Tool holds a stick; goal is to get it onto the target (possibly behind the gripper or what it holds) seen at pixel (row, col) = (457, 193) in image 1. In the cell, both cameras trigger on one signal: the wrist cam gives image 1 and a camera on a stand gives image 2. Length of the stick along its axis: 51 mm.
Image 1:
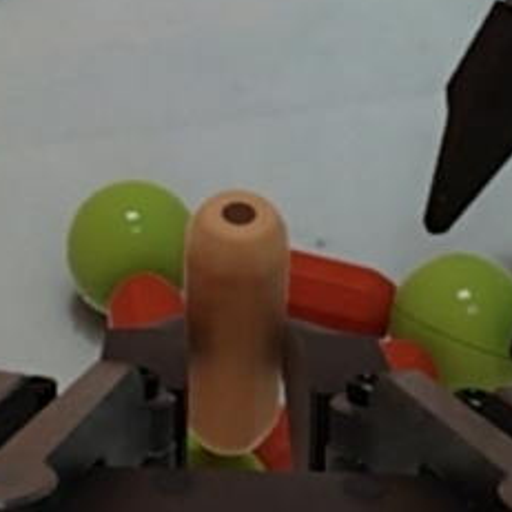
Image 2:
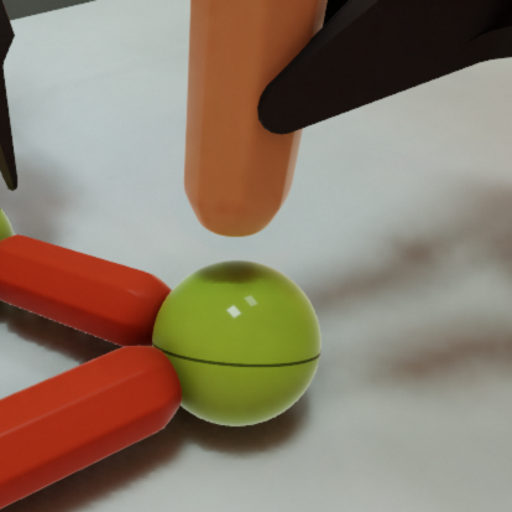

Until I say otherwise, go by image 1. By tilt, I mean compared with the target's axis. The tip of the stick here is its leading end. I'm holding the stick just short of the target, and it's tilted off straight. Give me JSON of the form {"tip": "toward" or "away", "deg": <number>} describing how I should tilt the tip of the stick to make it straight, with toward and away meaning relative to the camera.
{"tip": "toward", "deg": 2}

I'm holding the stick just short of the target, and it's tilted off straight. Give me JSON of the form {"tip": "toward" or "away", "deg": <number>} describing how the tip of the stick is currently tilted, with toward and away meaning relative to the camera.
{"tip": "away", "deg": 2}

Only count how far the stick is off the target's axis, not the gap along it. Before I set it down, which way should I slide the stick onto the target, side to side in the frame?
Left

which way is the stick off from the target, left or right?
right

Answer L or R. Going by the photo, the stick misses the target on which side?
R
